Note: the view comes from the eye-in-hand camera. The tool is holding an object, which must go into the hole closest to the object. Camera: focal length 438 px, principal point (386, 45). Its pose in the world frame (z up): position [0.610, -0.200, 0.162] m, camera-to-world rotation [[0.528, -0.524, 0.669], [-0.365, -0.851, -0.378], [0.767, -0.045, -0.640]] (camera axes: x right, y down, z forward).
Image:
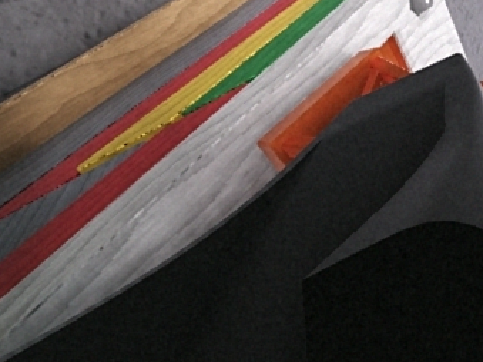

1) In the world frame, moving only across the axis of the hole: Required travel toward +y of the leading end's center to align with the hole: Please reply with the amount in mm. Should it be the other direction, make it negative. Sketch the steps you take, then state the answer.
Move toward the bottom of the picture ≈ -9.1 mm, along [-0.69, -0.73, 0.00]
Move away from the viewer ≈ 21.1 mm, along [0.73, -0.69, 0.00]
y: -9.1 × -0.73 + 21.1 × -0.69 = -7.9 mm
Answer: -7.9

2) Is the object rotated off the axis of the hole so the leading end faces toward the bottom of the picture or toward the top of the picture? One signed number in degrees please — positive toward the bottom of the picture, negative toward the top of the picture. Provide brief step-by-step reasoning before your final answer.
Leading end at (351, 147)
10 mm back along its center line: (377, 150)
If it were straight, that would be at (387, 152)
The difference has a component of 1.6 px toward the top of the picture
At about 5.2 px/mm, that's 1.6 / 5.2 = 0.3 mm
Its tail end leans asin(0.3 / 10) = 2° that way, so its leading end points toward the bottom of the picture
Answer: 2

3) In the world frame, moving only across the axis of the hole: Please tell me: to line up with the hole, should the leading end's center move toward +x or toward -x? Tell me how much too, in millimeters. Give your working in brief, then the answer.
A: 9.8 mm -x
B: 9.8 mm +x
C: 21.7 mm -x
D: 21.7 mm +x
Move toward the bottom of the picture ≈ -9.1 mm, along [-0.69, -0.73, 0.00]
Move away from the viewer ≈ 21.1 mm, along [0.73, -0.69, 0.00]
x: -9.1 × -0.69 + 21.1 × 0.73 = 21.7 mm
Answer: D

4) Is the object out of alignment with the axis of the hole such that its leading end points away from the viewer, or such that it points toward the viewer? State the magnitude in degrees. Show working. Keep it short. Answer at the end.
If it were straight, the object would be seen about 46° from end-on
It's seen about 31° from end-on
Its tail end leans 46 - 31 = 15° toward the viewer, so its leading end points away from the viewer
Answer: 15° away

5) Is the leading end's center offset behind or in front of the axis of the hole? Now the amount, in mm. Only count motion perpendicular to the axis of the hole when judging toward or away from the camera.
21.1 mm in front

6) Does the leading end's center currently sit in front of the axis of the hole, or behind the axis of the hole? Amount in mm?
21.1 mm in front

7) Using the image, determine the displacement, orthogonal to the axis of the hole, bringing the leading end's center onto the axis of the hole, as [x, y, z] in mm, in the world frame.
[21.6, -7.9, 0.0]

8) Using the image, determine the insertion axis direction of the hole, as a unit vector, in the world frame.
[0.00, 0.00, -1.00]

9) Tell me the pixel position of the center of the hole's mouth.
(390, 111)

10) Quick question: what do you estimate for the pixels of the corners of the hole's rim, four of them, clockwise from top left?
(397, 28), (437, 117), (383, 200), (327, 104)

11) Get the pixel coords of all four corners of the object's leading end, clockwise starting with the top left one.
(253, 142), (359, 50), (427, 150), (343, 253)

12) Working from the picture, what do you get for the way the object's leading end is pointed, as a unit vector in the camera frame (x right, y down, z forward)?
[-0.57, 0.13, 0.81]

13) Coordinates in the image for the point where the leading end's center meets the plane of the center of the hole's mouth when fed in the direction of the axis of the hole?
(327, 143)
